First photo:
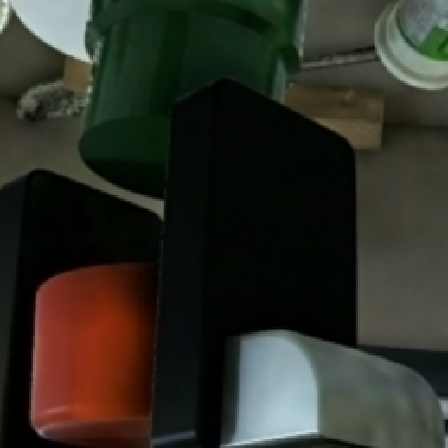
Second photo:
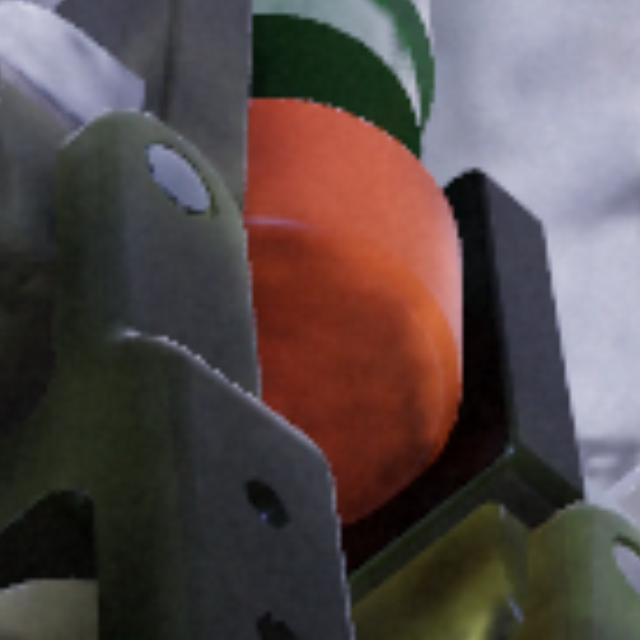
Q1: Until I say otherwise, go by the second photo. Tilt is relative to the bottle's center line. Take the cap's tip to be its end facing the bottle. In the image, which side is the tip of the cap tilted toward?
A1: Right
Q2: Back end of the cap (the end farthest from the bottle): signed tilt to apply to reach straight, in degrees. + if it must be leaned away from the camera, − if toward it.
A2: -7°
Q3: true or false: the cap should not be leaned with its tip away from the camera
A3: false
